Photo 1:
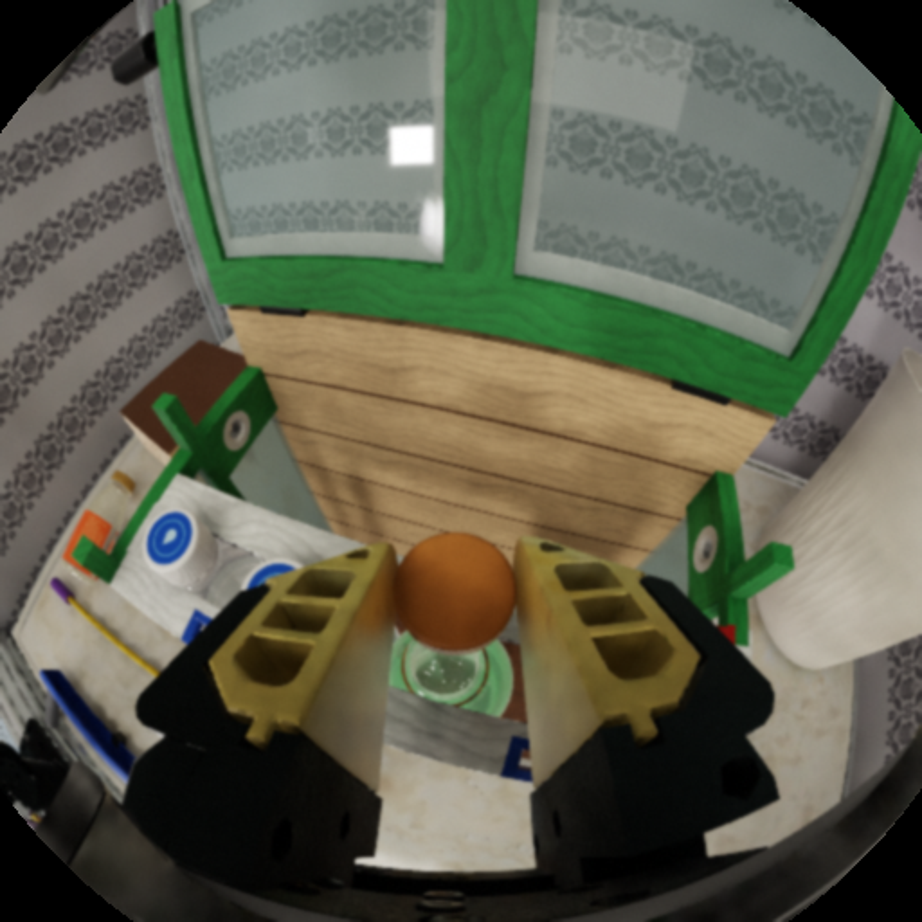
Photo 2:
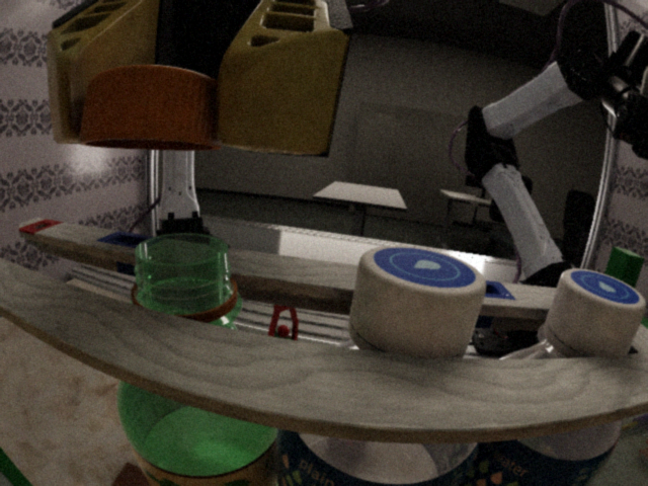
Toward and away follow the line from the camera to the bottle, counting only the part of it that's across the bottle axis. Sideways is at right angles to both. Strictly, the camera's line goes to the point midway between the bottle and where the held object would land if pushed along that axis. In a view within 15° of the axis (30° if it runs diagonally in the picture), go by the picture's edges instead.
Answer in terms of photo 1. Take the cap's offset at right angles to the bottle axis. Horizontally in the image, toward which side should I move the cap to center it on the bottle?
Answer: The left.
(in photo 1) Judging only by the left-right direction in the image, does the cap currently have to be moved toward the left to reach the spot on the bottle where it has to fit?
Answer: Yes
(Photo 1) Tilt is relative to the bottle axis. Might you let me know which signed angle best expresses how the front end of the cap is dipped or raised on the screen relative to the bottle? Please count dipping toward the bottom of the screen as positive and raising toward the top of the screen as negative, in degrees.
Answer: -6°
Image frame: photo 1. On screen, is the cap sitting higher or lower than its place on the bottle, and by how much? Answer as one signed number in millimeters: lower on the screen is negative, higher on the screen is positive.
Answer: +13 mm
